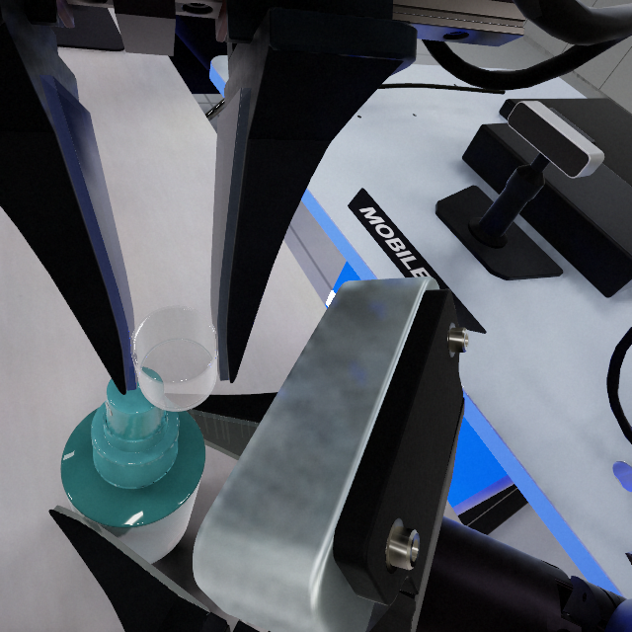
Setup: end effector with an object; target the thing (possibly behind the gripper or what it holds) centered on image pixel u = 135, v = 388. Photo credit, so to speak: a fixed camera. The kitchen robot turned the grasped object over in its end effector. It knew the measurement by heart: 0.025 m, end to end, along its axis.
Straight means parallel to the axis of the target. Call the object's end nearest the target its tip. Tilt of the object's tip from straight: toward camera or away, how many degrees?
Away, 14.7°
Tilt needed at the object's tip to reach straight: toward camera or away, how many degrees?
Toward, 14.7°
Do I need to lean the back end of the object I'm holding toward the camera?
No.
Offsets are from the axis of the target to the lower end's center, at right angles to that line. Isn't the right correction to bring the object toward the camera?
Yes
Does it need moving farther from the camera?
No.
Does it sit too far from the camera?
Yes.
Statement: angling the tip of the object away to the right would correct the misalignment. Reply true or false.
false
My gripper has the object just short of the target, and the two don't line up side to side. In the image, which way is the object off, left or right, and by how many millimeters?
Right, 11 mm
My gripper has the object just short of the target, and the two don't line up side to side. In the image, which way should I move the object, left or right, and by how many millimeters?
Left, 11 mm
